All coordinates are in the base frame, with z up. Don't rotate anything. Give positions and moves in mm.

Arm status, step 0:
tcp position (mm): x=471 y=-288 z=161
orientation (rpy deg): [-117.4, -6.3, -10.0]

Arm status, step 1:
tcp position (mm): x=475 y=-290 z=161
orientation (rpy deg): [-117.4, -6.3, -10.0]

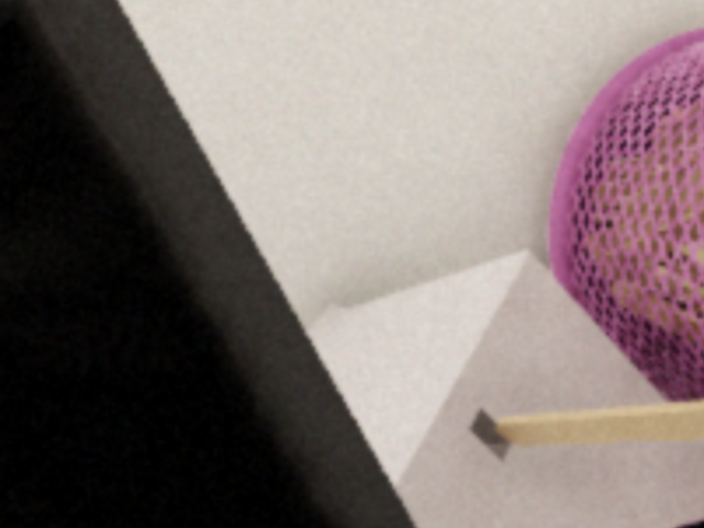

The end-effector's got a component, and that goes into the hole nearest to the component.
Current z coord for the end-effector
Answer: 161 mm

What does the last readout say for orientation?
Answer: [-117.4, -6.3, -10.0]

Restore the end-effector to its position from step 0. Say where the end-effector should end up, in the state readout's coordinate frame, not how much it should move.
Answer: x=471 y=-288 z=161

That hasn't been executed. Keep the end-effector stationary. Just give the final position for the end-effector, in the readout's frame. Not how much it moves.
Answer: x=475 y=-290 z=161
